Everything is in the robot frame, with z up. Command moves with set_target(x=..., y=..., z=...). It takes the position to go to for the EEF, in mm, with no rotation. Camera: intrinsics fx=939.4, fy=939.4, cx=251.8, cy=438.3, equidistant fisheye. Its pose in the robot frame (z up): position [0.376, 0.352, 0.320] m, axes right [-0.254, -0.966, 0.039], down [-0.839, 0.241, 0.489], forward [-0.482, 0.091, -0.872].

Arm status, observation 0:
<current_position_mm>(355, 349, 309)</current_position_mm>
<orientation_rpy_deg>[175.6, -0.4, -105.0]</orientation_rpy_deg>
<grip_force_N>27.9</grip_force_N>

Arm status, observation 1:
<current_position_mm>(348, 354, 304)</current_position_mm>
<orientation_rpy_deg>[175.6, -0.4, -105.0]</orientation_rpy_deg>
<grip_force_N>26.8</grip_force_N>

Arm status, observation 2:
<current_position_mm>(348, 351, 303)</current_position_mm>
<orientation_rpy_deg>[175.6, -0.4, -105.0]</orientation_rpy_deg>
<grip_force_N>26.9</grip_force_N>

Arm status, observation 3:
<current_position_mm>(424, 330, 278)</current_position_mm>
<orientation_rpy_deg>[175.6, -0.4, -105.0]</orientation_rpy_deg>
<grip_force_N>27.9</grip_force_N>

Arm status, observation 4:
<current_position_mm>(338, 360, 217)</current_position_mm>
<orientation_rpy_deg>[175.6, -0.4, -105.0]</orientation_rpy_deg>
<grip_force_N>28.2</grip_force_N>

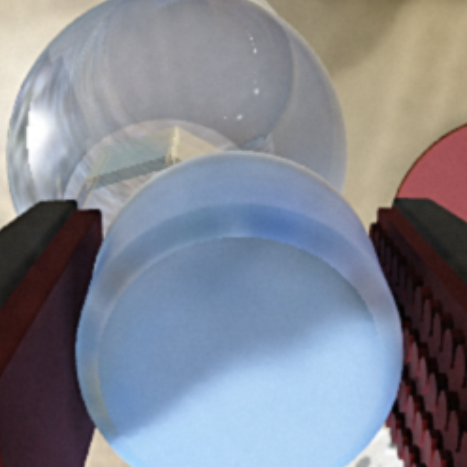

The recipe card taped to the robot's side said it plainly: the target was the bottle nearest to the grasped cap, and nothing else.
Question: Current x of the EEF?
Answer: 338
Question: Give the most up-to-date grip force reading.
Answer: 28.2 N
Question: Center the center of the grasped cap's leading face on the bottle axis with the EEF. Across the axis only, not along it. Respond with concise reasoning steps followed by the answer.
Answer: Now at (338, 360, 217)
Move by (3, 8, 0)
x: 338 + 3 = 341
y: 360 + 8 = 368
z: 217 + 0 = 217
=> set_target(x=341, y=368, z=217)
